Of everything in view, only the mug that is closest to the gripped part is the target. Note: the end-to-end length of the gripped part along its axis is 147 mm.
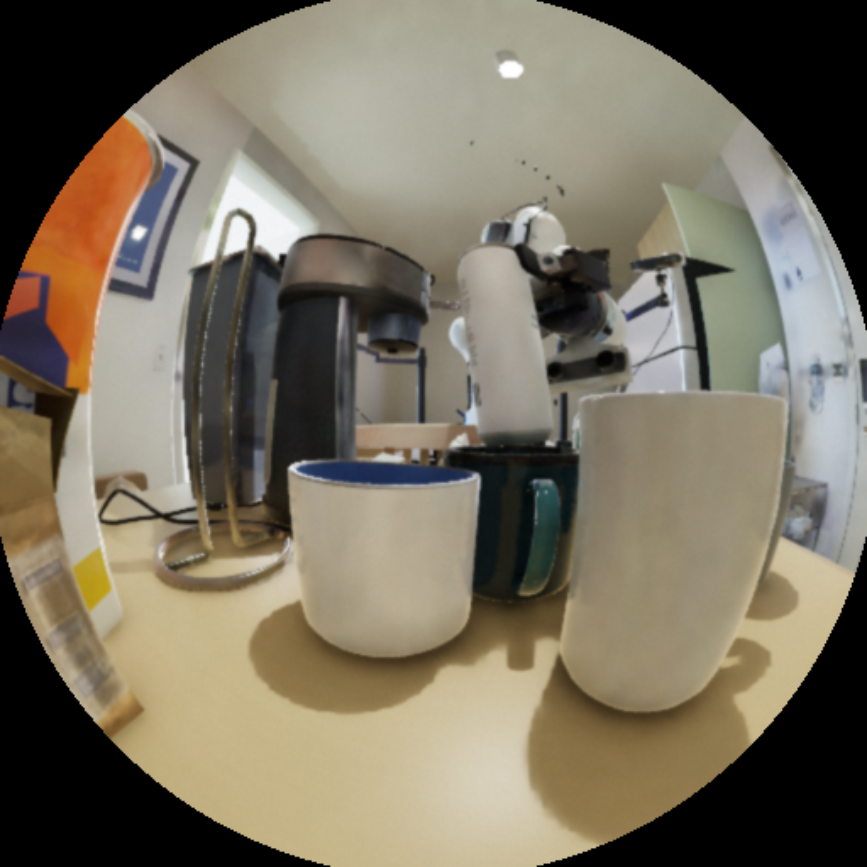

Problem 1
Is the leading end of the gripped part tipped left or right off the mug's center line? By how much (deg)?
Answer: right, 5°

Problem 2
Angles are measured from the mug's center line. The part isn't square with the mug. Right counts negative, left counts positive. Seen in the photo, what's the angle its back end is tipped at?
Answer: 5°
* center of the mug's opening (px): (515,449)
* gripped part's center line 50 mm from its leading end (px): (510,374)
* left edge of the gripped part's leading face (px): (484,445)
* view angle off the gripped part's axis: 88°
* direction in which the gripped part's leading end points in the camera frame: [0.08, 1.00, -0.02]
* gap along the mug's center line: 5 mm
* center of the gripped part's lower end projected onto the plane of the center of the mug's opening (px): (516,449)
